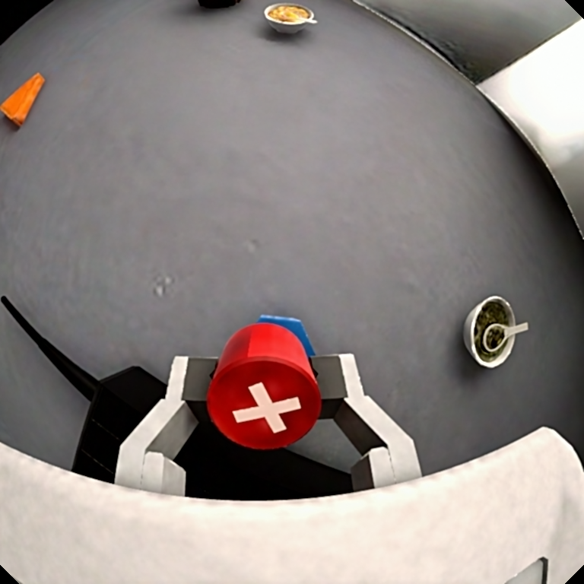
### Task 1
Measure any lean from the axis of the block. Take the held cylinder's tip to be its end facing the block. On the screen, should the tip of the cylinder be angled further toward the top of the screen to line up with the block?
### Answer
No
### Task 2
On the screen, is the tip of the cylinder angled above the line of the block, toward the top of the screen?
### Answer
Yes
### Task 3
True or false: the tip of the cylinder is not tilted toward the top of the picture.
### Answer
False
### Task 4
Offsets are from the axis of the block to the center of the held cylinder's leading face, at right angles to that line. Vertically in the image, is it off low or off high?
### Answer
Low
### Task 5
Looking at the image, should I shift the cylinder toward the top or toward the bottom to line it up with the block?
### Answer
Shift it toward the top of the image.
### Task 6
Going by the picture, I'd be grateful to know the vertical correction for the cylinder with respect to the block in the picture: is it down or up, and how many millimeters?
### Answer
Up, 1 mm
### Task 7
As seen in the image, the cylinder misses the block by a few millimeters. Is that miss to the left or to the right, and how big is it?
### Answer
To the left, 5 mm
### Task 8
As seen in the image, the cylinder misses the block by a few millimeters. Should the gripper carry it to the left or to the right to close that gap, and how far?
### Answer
To the right, 5 mm
